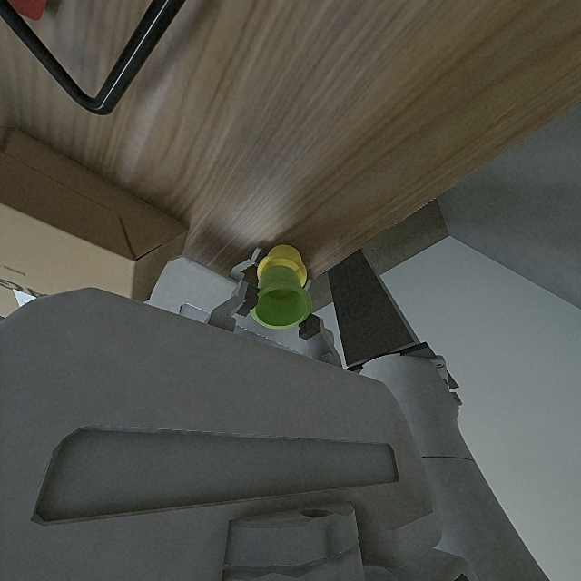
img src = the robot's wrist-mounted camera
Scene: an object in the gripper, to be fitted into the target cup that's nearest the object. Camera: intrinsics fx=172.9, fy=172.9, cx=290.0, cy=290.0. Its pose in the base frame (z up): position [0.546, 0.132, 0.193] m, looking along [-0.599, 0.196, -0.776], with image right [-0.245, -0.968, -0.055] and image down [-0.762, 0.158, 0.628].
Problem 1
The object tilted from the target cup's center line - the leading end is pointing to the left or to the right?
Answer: left

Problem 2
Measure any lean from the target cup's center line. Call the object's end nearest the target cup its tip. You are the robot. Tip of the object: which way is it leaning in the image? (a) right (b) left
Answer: b

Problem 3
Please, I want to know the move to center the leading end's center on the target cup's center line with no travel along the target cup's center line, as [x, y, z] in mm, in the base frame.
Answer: [-7.0, 1.5, 0.0]

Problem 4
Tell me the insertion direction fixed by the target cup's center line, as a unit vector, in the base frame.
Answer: [0.00, 0.00, -1.00]

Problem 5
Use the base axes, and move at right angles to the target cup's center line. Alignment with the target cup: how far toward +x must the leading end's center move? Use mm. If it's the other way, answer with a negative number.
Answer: -7.0

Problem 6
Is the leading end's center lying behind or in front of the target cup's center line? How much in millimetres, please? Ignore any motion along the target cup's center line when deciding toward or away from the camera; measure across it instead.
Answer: in front, 7.0 mm

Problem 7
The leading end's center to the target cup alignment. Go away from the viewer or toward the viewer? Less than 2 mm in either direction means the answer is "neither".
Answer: away
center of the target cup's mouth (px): (281, 276)
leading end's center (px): (279, 282)
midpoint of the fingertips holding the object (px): (281, 303)
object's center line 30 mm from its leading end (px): (281, 303)
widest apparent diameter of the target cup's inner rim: 41 px
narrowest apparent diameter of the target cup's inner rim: 33 px
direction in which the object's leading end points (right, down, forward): [-0.10, -0.61, 0.78]
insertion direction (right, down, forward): [0.05, -0.63, 0.78]
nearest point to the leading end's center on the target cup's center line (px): (279, 288)
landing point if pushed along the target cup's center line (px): (281, 270)
